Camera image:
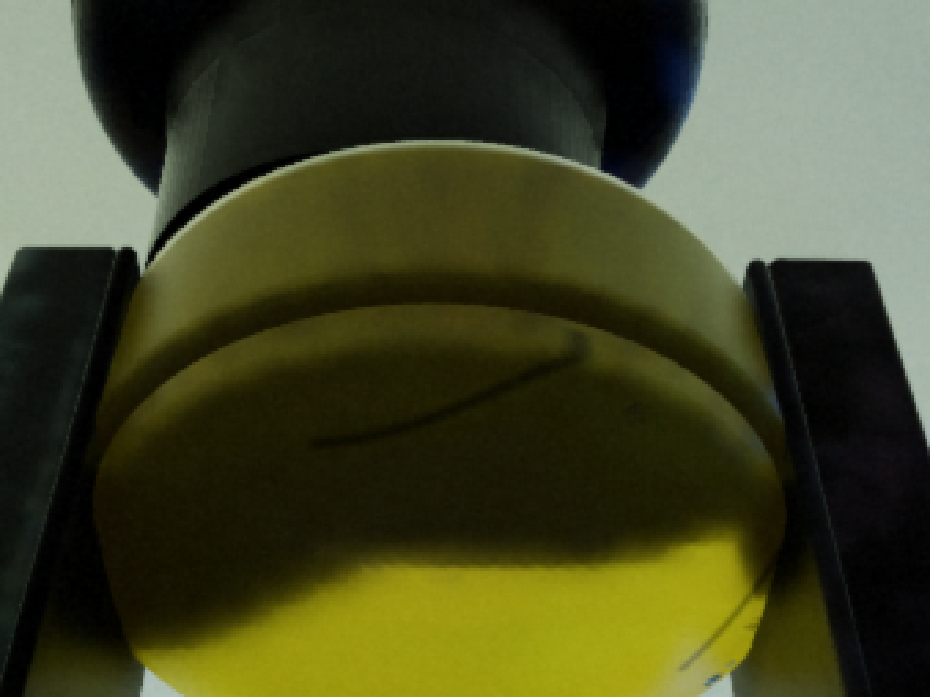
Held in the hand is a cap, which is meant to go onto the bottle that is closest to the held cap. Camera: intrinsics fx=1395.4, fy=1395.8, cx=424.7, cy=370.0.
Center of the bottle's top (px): [376, 320]
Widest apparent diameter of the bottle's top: 469 px
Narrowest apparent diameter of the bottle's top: 304 px
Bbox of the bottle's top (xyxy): [140, 147, 608, 453]
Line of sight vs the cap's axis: 47°
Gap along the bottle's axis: 8.6 mm
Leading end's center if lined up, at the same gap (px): [372, 423]
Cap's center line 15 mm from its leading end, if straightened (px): [437, 615]
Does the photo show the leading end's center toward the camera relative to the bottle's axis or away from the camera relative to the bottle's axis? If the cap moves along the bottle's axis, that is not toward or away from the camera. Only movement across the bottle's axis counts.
Toward
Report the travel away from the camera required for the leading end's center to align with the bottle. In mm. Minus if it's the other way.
+2.6
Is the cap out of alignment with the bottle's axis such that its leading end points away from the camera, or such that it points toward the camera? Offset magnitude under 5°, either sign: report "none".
Away
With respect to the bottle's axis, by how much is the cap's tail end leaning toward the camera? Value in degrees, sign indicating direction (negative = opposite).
+7
